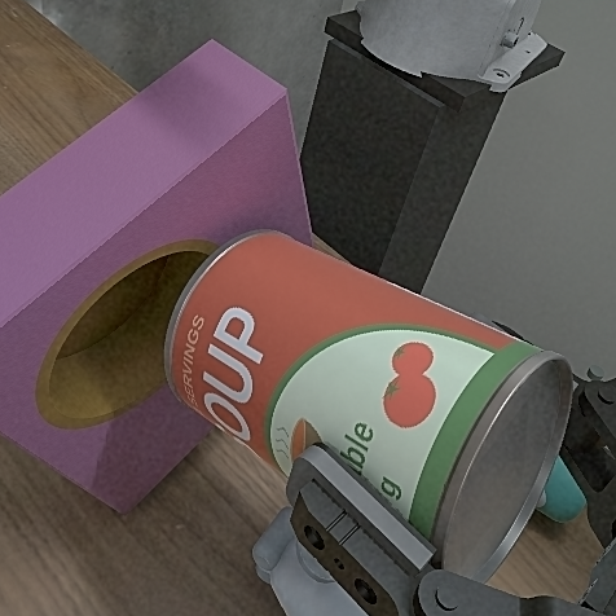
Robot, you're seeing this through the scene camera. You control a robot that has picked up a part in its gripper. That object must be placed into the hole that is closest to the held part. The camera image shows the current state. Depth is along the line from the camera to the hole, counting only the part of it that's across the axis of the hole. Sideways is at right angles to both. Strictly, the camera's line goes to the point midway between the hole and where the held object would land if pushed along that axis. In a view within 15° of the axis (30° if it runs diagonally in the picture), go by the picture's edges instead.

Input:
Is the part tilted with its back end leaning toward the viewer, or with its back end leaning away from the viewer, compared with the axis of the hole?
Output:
toward
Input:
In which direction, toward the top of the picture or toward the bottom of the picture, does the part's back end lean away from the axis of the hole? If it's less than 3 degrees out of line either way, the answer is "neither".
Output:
up
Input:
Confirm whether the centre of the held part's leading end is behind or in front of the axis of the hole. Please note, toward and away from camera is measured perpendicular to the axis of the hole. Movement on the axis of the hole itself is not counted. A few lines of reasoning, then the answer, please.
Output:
Leading end at (241, 320), hole at (143, 336)
Gap along the axis ≈ 14.4 mm
Pushed straight in, it lands at (214, 295)
Its miss has a component of 22.4 px away from the viewer
Scale that way ≈ 1.42 px/mm
Offset = 22.4 / 1.42 = 15.8 mm
Answer: behind
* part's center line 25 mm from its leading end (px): (294, 351)
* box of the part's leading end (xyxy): [163, 229, 307, 410]
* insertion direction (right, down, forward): [-0.71, -0.53, 0.46]
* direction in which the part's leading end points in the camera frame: [-0.73, -0.28, 0.62]
